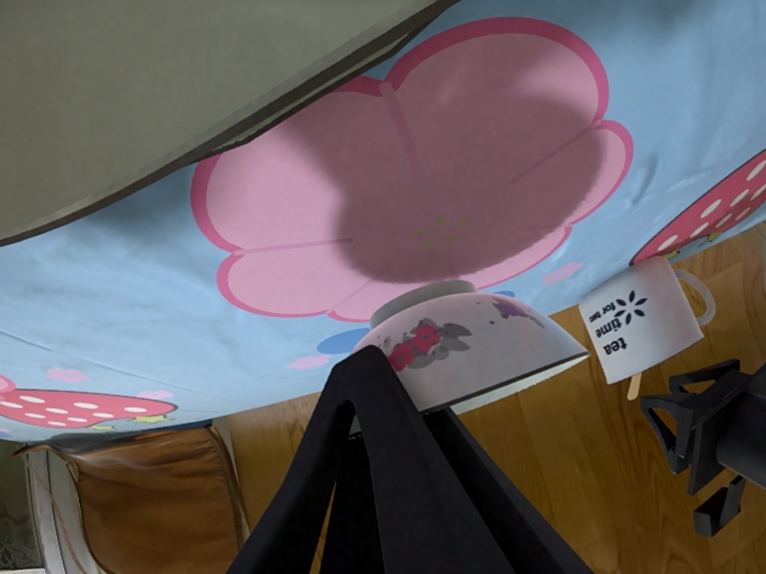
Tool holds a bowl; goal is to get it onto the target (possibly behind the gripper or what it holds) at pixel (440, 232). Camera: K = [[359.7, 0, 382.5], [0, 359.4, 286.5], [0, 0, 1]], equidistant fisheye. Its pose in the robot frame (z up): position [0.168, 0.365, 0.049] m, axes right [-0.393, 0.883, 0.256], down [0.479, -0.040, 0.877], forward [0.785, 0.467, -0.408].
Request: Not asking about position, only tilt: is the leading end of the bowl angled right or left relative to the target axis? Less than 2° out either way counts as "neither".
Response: neither
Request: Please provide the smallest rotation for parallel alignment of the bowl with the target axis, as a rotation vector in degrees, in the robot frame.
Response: [1, 1, 0]
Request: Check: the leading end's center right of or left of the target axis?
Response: Left
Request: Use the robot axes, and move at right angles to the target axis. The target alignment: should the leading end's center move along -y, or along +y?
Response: +y
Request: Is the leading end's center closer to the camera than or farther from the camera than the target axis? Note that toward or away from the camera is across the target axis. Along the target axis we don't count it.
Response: Farther
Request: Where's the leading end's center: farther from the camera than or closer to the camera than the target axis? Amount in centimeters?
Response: Farther, 1.12 cm
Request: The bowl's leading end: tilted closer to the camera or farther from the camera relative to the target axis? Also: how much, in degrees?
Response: 0°
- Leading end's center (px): (423, 309)
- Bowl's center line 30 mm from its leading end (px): (452, 390)
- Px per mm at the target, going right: 2.9
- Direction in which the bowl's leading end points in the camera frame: [-0.28, -0.87, 0.42]
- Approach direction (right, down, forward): [-0.26, -0.88, 0.41]
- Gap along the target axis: 2.02 cm
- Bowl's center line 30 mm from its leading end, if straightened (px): (449, 391)
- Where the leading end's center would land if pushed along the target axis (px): (407, 260)
